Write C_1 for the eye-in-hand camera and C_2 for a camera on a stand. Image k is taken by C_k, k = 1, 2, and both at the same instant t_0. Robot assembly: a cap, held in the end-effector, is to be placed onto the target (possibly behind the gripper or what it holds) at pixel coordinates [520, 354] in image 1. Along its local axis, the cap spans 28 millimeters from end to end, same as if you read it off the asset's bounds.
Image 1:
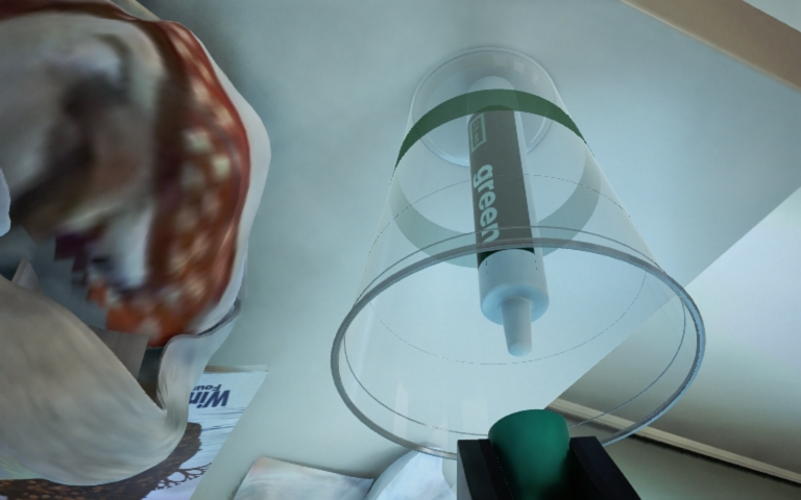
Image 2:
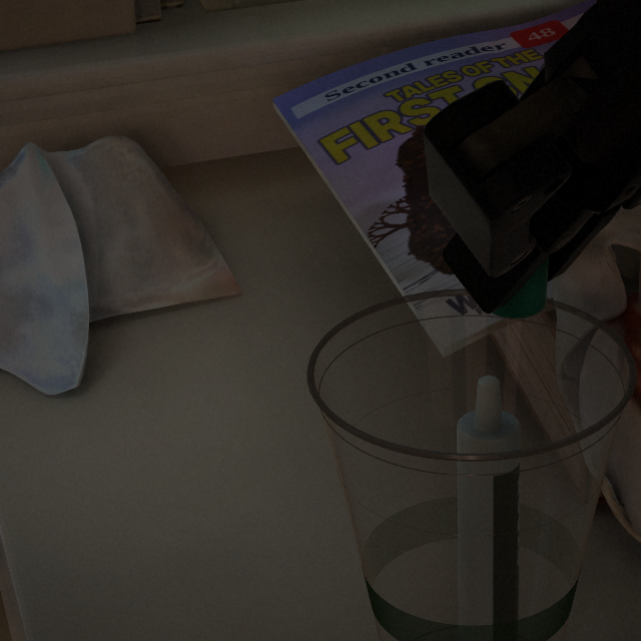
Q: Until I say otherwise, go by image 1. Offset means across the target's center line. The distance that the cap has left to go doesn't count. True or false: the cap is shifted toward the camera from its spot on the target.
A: True
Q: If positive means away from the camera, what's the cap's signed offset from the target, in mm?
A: -8.1 mm
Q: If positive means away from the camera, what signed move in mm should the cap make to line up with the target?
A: +8.1 mm
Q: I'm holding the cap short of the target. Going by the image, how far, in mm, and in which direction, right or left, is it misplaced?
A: 0.7 mm, left
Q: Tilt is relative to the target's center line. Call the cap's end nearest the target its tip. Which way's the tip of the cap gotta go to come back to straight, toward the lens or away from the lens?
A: Away
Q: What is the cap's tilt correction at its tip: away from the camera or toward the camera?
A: The tip needs 2° away from the camera.
